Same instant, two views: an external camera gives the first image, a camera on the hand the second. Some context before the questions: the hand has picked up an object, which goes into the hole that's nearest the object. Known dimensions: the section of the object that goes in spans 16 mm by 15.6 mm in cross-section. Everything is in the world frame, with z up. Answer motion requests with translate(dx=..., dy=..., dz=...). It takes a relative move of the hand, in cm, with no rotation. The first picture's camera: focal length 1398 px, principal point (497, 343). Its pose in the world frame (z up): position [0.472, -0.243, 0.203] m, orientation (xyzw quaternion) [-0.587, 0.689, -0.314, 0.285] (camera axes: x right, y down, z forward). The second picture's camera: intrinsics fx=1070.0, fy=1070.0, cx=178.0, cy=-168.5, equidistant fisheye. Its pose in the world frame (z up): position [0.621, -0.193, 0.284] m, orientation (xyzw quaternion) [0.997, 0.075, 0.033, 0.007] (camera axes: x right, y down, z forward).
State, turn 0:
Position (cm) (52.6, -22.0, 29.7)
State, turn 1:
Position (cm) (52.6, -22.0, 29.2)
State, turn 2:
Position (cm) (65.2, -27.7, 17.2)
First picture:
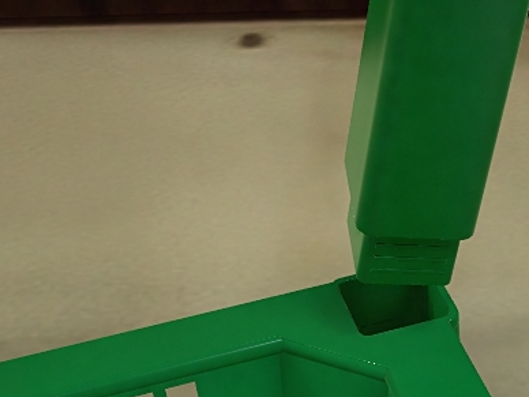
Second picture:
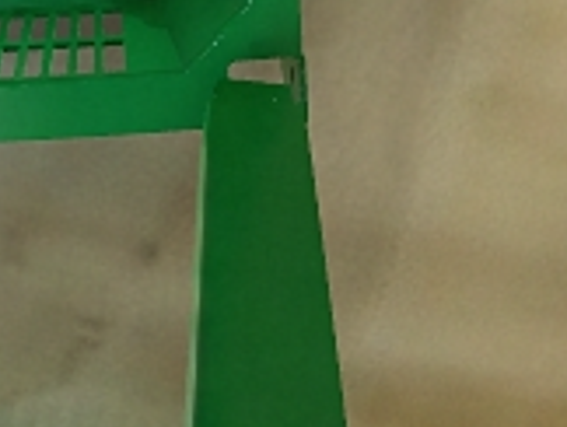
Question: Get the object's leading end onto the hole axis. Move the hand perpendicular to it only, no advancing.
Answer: translate(dx=0.5, dy=0.1, dz=0.0)
